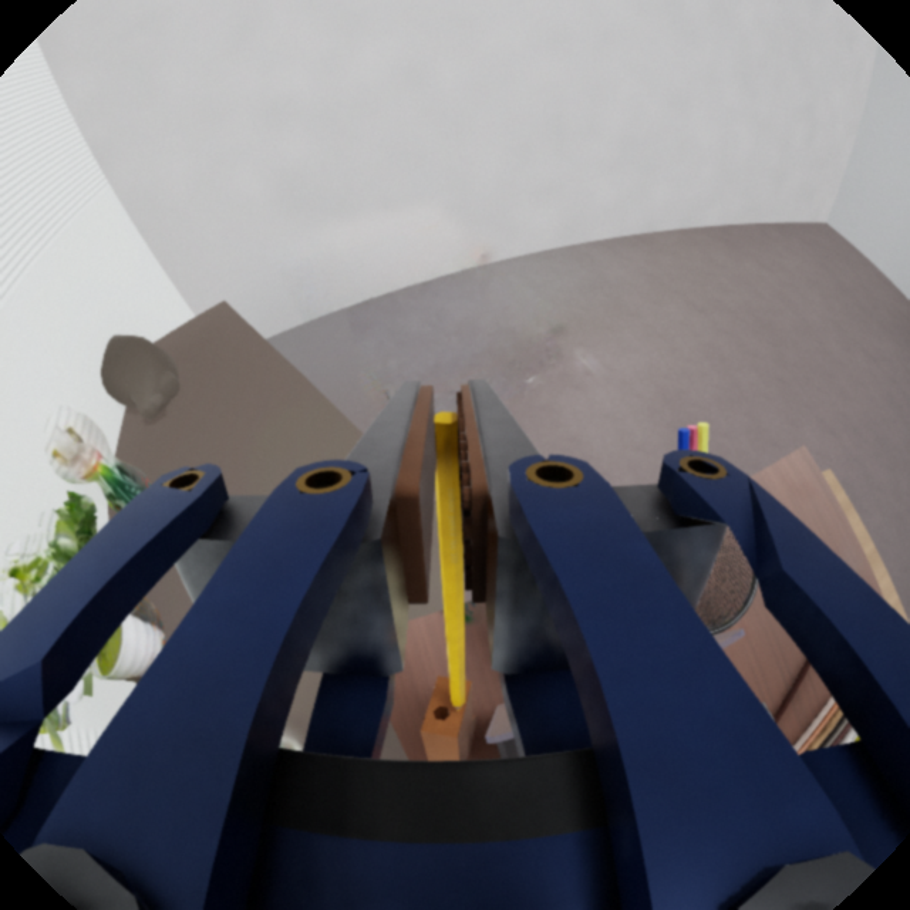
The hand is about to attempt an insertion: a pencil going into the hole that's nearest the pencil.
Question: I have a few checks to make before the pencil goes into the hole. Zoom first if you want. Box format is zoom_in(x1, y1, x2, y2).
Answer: zoom_in(380, 620, 530, 770)
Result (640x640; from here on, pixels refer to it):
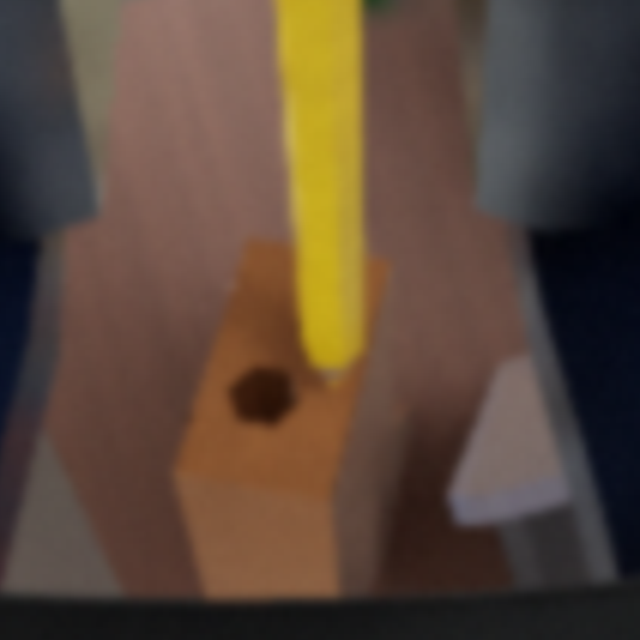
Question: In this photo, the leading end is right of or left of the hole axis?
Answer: right
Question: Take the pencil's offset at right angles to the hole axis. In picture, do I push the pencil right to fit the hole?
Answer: No
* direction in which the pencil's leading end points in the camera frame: [0.03, 0.86, 0.51]
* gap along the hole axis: 2.1 mm
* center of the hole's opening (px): (263, 396)
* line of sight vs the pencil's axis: 24°
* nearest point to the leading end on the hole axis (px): (262, 388)
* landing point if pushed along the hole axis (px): (335, 389)
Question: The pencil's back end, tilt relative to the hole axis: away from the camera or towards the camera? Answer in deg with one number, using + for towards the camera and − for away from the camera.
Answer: +4
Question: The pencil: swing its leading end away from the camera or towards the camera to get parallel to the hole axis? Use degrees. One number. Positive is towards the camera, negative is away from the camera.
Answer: +4
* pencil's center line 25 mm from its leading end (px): (331, 298)
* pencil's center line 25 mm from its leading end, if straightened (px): (327, 284)
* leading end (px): (335, 382)
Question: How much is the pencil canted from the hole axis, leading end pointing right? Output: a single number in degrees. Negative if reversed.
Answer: 0
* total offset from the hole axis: 9.0 mm
